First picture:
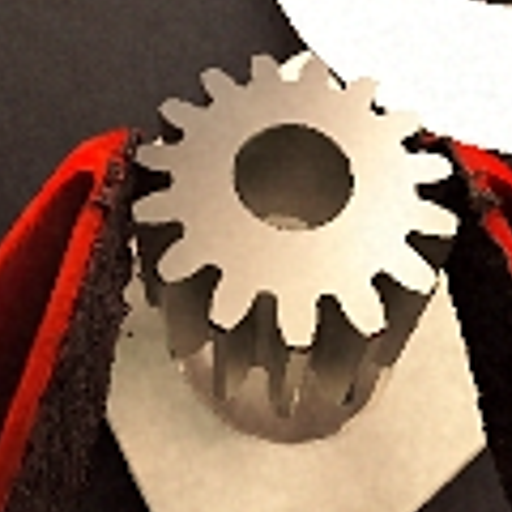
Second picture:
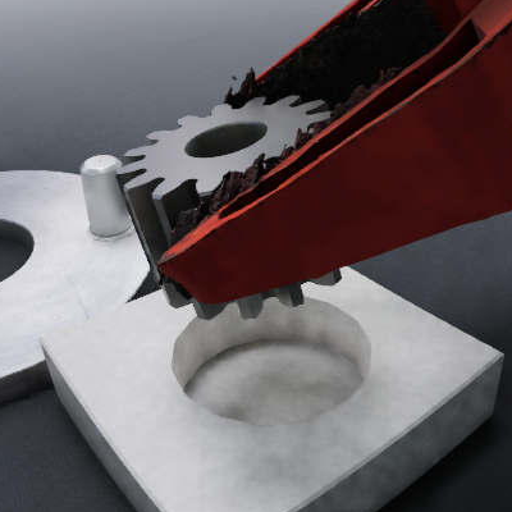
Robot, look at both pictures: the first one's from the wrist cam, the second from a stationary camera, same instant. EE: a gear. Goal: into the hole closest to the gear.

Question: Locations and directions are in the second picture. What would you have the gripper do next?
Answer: Swing the gear's back end 12 degrees right, pivoting on its bottom. Shift the gear 2 mm away from the camera. Then push it straight in.
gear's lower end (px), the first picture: x=280, y=261
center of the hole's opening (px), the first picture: x=285, y=301
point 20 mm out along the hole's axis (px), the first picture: x=293, y=278
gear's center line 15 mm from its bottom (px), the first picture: x=287, y=213
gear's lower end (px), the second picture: x=260, y=253
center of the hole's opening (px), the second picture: x=271, y=351
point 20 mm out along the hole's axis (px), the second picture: x=265, y=279
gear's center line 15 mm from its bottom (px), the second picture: x=239, y=188
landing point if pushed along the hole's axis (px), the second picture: x=268, y=358
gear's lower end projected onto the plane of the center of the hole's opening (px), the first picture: x=272, y=297

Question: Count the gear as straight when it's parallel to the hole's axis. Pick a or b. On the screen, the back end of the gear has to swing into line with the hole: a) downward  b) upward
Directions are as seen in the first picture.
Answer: a

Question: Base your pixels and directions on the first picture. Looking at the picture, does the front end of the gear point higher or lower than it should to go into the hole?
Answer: lower
